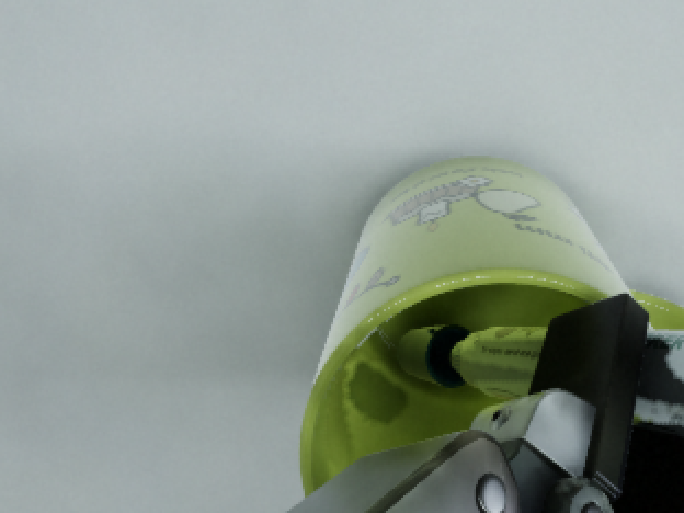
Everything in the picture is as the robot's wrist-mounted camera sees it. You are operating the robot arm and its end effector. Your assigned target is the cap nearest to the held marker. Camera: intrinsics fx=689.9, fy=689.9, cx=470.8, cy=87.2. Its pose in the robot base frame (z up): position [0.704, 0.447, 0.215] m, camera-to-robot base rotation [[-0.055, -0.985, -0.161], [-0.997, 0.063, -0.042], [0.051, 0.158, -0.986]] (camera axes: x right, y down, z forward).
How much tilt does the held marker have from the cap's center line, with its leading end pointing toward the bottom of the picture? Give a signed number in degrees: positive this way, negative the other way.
0
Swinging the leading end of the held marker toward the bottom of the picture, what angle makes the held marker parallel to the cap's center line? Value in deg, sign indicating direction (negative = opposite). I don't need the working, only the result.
0
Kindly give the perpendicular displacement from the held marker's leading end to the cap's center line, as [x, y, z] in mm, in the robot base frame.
[-0.9, -2.5, -0.8]
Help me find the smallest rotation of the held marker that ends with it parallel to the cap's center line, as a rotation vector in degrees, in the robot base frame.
[-4, 1, 2]
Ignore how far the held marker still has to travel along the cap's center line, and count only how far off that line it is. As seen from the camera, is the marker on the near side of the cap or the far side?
near
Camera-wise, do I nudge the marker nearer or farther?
farther
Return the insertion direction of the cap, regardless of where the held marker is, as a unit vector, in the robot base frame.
[-0.40, 0.41, -0.82]
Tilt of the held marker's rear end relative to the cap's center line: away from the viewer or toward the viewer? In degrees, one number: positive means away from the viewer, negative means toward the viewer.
5
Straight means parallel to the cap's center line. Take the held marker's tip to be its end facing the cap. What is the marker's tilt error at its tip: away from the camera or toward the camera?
The tip is off by 5° toward the camera.
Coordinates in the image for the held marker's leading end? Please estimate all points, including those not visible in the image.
[452, 355]
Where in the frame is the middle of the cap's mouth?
[453, 355]
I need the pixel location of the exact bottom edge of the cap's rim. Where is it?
[450, 383]
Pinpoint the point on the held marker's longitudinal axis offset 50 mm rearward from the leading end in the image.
[554, 367]
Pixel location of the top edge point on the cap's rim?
[455, 329]
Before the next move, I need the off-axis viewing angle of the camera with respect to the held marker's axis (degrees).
29 deg
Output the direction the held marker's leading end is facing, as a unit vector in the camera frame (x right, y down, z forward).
[-0.50, 0.26, 0.82]
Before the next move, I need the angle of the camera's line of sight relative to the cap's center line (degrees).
24 deg
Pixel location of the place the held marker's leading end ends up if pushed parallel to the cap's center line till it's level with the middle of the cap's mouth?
[444, 355]
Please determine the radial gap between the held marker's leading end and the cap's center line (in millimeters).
2.8 mm
